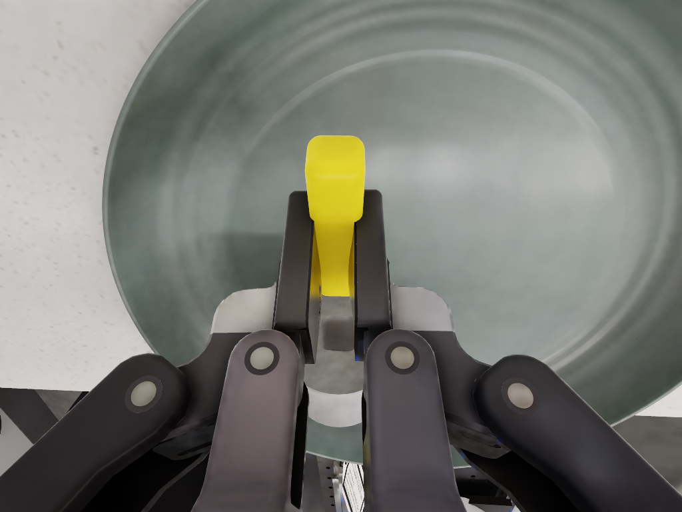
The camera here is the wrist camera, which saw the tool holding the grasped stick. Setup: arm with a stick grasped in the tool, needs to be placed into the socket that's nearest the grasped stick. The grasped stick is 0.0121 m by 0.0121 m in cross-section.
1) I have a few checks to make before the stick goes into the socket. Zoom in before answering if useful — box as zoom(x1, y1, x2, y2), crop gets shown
zoom(250, 140, 470, 360)
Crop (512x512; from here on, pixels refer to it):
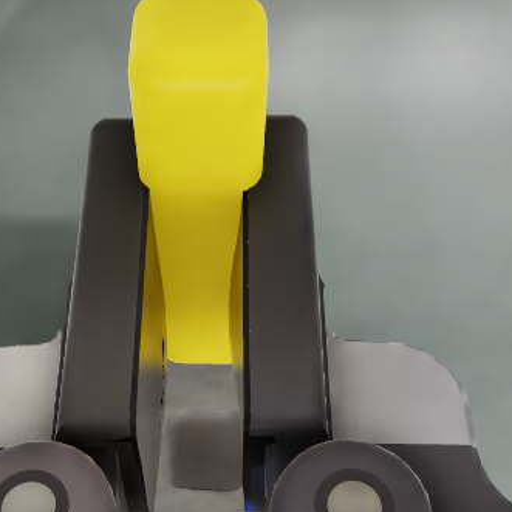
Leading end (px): (205, 331)
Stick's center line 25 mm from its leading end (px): (202, 219)
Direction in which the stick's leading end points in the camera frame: [0.00, 0.56, 0.83]
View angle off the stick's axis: 30°
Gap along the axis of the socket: 30.0 mm
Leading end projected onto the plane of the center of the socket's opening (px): (206, 434)
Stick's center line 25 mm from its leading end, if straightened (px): (203, 207)
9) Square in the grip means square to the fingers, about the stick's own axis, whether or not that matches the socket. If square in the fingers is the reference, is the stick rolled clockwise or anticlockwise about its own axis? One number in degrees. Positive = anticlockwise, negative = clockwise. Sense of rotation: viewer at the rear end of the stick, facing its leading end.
-1
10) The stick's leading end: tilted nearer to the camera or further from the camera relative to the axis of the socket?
Further
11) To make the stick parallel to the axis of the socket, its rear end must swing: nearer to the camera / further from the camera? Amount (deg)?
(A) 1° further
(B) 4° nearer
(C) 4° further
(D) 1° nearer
C
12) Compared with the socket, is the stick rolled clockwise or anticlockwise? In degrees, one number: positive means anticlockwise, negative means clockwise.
3
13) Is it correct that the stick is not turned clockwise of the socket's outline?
Yes
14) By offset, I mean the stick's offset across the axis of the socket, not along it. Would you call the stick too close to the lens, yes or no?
No
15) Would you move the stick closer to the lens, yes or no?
Yes
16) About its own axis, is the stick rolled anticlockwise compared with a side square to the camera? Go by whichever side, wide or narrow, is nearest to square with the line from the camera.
No
